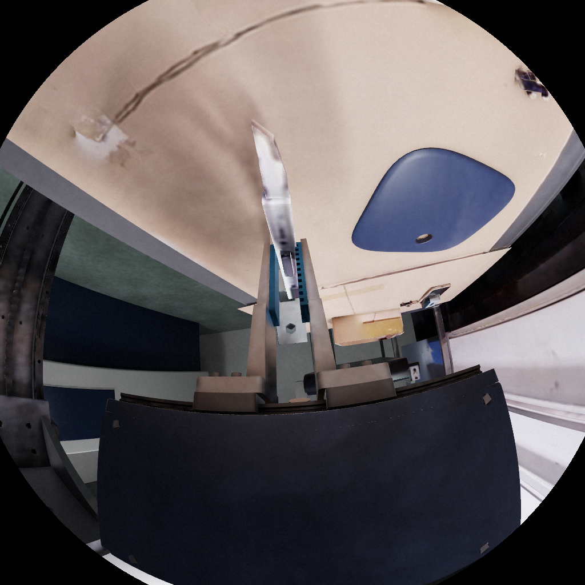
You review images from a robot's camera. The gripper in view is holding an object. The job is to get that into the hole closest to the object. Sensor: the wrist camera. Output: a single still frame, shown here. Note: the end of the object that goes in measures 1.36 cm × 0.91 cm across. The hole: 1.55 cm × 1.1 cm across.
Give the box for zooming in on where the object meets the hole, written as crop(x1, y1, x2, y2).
crop(240, 260, 340, 360)
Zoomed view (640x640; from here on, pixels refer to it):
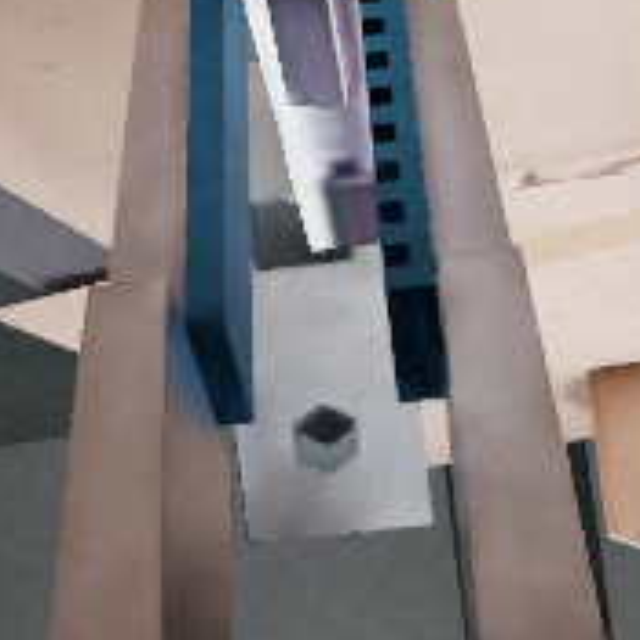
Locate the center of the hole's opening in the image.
(301, 230)
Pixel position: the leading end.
(354, 221)
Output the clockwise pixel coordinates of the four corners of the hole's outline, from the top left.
(246, 200), (348, 188), (357, 261), (254, 273)
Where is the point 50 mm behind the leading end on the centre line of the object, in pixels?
(327, 63)
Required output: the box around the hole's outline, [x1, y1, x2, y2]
[246, 188, 357, 273]
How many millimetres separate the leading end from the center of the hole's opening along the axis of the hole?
Can't tell exactly when looking along the axis: about 0 to 13 mm. A look from the side would settle it.
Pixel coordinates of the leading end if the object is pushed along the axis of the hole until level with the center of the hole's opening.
(353, 222)
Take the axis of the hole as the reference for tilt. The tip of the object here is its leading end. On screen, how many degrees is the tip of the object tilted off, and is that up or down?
20°, down
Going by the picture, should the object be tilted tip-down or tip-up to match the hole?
tip-up
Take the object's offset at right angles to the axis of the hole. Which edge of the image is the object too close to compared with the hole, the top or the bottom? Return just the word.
top
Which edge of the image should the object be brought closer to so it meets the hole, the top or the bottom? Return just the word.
bottom
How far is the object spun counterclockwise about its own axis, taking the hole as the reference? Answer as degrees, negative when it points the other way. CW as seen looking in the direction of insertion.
-1
